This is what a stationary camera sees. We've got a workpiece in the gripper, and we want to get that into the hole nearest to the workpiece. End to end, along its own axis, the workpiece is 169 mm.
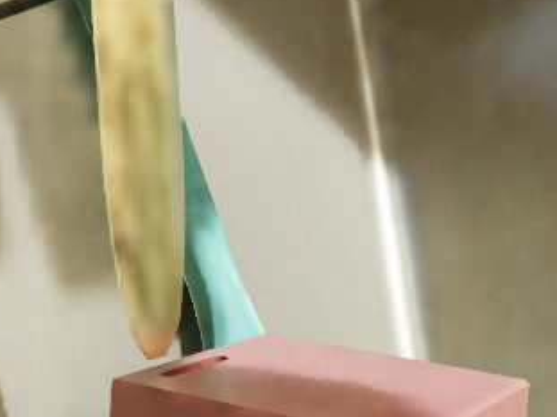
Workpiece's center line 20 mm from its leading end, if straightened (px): (166, 202)
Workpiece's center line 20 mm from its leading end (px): (148, 200)
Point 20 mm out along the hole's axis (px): (205, 215)
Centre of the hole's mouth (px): (195, 366)

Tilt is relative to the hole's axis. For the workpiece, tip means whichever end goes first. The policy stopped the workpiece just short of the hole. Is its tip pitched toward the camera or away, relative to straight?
Its tip is pitched toward the camera.

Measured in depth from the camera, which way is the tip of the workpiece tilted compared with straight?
Toward the camera
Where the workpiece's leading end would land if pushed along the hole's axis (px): (155, 373)

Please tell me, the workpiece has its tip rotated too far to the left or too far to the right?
Too far to the right.

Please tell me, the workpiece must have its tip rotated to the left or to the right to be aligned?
To the left.

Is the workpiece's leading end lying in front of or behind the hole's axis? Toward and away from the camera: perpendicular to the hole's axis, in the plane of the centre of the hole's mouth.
In front
